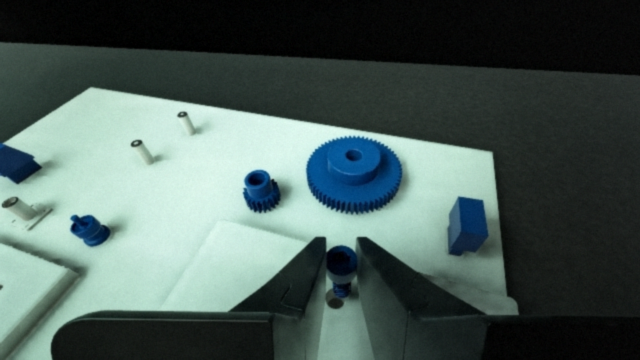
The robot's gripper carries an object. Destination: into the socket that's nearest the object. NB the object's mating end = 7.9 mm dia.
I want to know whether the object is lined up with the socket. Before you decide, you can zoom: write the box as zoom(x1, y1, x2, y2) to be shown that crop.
zoom(290, 220, 390, 320)
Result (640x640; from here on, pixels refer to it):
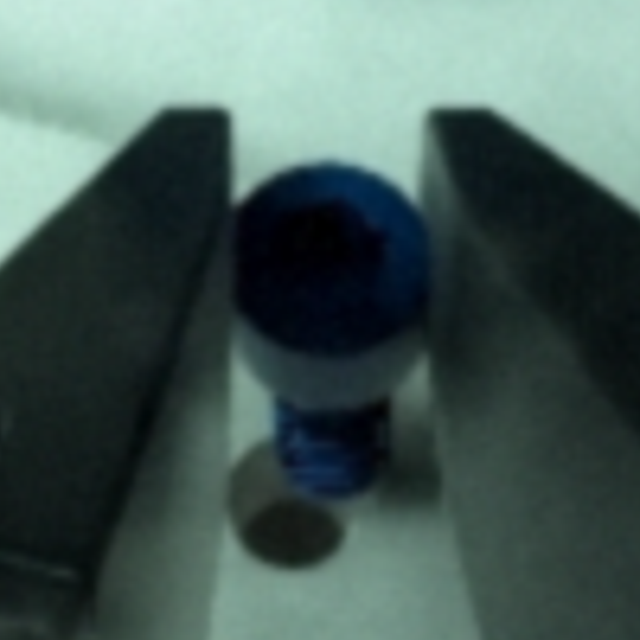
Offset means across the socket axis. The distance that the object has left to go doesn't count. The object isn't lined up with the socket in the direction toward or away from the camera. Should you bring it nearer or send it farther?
Nearer
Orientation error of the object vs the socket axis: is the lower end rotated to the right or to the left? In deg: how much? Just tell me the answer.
right, 1°
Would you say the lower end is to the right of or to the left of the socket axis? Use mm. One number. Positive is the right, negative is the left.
2.9
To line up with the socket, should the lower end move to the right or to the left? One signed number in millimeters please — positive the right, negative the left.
-2.9
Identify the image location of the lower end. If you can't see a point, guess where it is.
[332, 443]
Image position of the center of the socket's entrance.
[291, 499]
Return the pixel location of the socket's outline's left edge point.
[227, 497]
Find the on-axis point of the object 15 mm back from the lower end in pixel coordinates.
[330, 349]
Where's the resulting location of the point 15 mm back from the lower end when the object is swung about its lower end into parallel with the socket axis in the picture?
[334, 356]
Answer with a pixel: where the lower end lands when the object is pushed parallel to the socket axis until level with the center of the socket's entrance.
[332, 464]
